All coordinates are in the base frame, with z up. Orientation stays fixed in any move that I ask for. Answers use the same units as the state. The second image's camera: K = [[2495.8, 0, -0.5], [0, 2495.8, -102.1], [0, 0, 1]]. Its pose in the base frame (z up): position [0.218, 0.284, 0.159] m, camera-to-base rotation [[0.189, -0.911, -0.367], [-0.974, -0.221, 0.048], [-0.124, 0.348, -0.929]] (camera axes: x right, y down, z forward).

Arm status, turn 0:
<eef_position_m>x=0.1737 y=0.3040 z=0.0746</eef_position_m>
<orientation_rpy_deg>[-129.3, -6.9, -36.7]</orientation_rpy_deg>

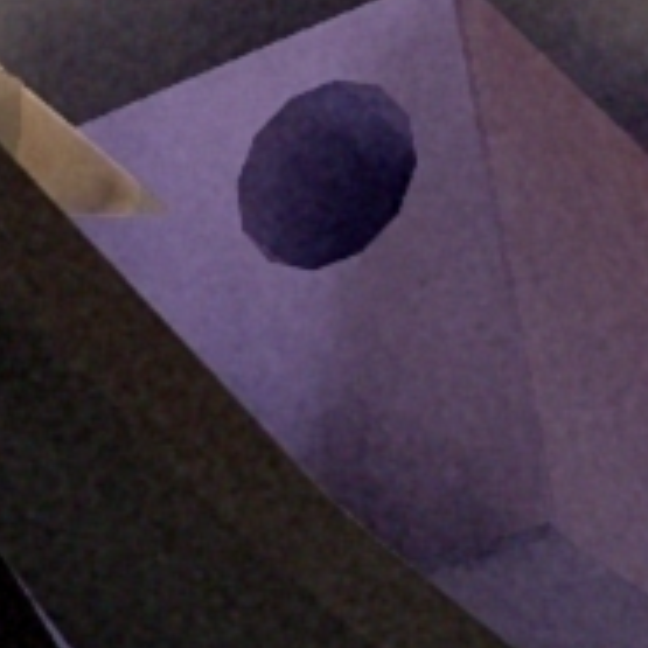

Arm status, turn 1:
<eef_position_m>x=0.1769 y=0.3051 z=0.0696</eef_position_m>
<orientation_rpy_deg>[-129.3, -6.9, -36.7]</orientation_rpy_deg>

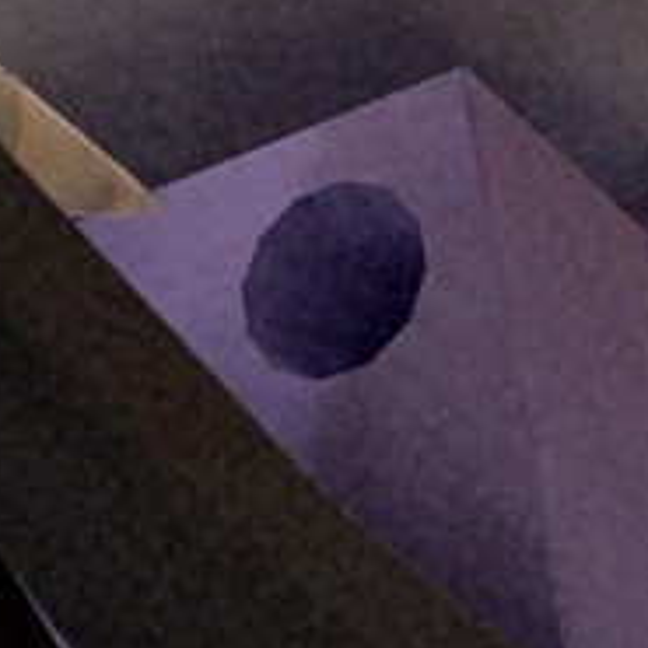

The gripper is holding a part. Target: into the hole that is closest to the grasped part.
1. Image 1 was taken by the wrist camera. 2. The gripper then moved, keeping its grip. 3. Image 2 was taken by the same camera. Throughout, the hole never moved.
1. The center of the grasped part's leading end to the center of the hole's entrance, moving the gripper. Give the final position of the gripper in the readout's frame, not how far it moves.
x=0.1755 y=0.2968 z=0.0699
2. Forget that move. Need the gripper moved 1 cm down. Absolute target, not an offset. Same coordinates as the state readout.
x=0.1769 y=0.3051 z=0.0596
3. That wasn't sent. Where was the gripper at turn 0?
x=0.1737 y=0.3040 z=0.0746
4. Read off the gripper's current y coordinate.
0.3051
